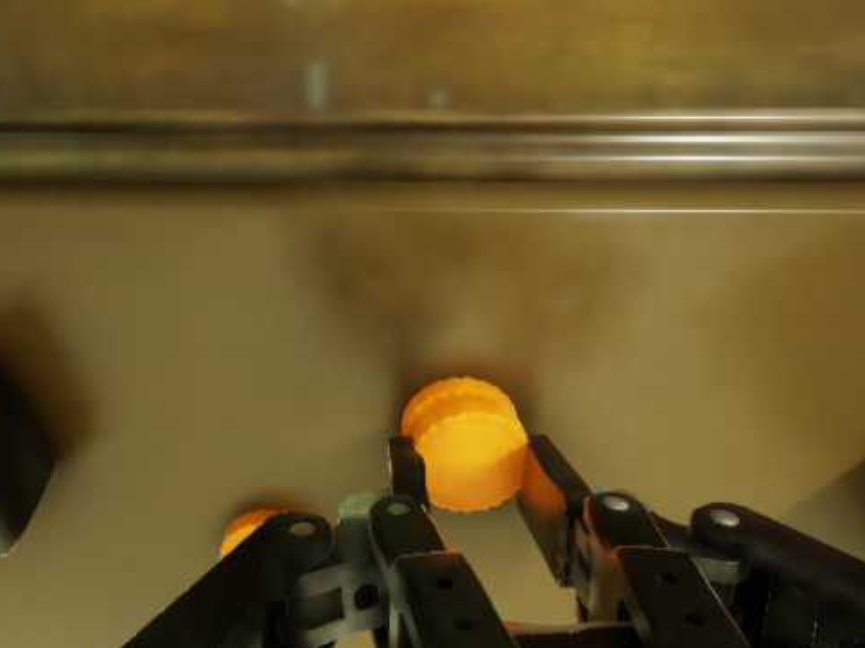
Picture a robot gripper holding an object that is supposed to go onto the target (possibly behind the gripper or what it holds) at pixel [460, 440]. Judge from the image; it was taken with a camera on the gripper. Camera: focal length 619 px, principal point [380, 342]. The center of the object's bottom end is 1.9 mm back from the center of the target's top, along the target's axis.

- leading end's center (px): [467, 449]
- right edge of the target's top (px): [521, 434]
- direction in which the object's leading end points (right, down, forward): [-0.03, -0.45, 0.89]
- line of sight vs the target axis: 38 deg
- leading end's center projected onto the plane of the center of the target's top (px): [466, 445]
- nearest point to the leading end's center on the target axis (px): [461, 444]
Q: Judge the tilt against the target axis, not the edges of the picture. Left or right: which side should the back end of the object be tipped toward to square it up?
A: Left
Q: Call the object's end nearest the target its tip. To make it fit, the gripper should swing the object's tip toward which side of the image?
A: Right
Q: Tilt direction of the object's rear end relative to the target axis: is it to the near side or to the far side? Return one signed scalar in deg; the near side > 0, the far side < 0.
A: 2
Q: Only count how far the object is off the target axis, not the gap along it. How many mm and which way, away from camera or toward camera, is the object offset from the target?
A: 1.9 mm away from the camera.
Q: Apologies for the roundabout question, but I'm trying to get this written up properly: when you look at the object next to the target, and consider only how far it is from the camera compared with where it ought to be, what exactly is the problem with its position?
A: It's too far from the camera
